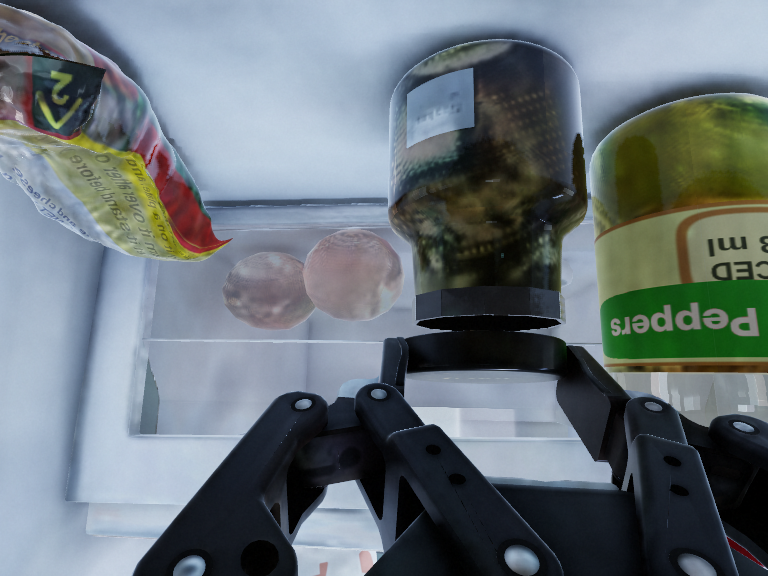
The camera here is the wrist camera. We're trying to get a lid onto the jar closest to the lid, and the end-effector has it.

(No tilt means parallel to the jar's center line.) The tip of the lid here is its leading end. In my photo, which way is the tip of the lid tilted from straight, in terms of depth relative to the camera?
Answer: Away from the camera
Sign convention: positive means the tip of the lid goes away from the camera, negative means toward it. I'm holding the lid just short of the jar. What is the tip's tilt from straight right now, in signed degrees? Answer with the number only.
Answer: 4
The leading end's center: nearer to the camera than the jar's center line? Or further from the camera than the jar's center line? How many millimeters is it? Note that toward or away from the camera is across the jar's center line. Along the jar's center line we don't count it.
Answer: Can't tell exactly from this view: somewhere between 4.0 mm nearer and 9.0 mm further. I'd look again from closer, or from another side.
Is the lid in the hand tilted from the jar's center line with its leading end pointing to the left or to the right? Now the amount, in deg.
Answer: 0 deg
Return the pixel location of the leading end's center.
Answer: [478, 344]
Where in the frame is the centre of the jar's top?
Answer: [486, 324]
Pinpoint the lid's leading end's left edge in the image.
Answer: [398, 344]
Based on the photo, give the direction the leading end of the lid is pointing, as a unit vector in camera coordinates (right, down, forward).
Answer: [0.03, -0.96, 0.27]
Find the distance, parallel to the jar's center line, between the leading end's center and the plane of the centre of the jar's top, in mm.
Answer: 6.6 mm
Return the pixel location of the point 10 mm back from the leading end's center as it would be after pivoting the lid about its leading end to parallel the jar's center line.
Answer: [479, 372]
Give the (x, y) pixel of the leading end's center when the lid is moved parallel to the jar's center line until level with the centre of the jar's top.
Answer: [478, 326]
